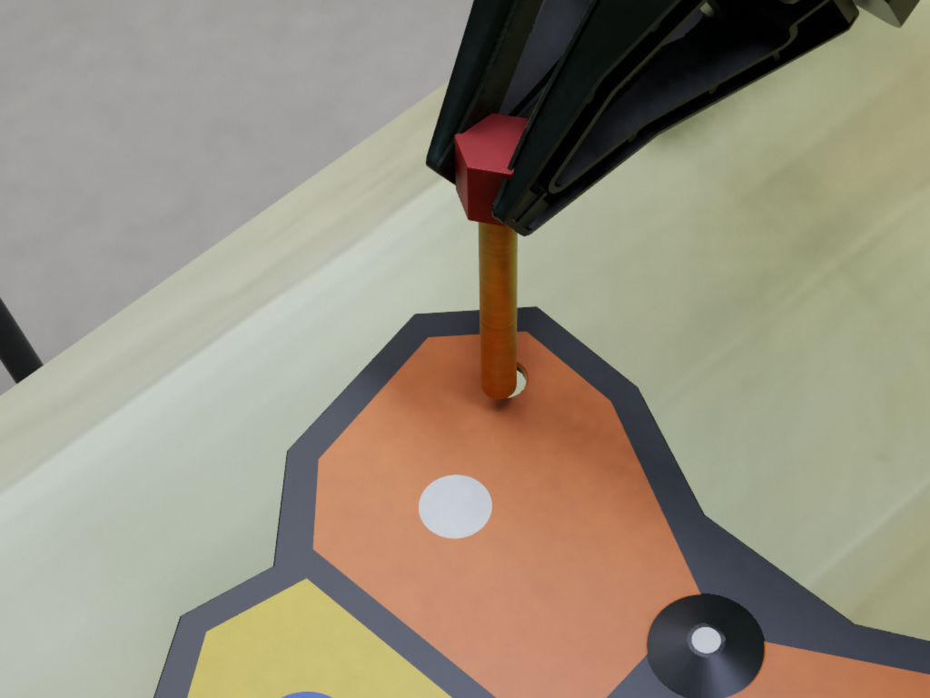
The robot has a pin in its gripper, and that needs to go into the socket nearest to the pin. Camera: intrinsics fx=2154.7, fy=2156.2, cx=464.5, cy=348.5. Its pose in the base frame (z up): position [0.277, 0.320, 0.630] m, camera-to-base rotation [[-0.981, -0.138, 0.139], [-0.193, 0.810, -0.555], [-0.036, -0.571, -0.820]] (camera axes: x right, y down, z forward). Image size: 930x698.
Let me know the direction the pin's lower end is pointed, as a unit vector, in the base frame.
[0.01, 0.03, -1.00]
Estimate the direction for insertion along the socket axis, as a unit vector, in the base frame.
[0.00, 0.00, -1.00]
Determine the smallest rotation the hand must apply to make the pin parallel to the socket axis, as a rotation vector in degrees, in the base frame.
[-2, 1, 0]
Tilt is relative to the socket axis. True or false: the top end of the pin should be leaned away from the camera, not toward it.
False
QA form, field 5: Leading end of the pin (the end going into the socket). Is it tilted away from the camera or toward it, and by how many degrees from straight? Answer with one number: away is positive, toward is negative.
-2°
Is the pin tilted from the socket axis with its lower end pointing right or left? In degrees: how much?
1 deg left
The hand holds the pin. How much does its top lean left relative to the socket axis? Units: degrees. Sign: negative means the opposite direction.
-1
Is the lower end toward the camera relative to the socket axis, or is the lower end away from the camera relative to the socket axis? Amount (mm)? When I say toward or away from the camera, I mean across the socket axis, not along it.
5 mm toward
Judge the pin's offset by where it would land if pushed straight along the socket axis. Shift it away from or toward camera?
Away
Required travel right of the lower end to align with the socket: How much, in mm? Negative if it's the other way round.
2
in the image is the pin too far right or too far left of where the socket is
too far left
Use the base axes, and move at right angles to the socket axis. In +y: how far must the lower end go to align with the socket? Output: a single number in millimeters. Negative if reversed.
-5
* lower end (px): x=498, y=388
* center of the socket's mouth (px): x=505, y=379
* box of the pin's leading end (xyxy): [480, 374, 516, 403]
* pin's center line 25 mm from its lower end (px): x=498, y=320
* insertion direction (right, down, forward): [0.04, 0.57, 0.82]
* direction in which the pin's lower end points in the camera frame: [0.02, 0.59, 0.80]
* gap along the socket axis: 4 mm
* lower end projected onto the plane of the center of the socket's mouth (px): x=499, y=397
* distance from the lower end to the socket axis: 5 mm
